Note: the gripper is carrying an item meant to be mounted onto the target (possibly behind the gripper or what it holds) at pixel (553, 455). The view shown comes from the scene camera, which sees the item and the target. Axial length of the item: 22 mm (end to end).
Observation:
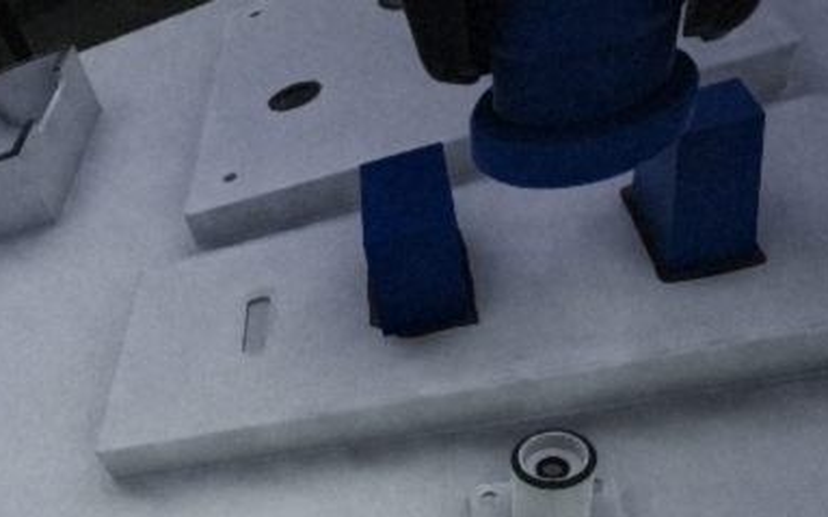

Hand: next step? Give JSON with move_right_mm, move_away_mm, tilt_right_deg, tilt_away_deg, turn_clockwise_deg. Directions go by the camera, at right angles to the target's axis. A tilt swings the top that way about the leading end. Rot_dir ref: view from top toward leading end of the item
{"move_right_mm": -0.3, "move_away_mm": -4.0, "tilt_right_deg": 0, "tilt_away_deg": -2, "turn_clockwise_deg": 0}
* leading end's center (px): (575, 136)
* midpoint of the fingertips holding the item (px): (588, 54)
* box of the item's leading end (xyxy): [471, 85, 691, 193]
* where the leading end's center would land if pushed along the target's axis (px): (558, 427)
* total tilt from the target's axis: 2 degrees
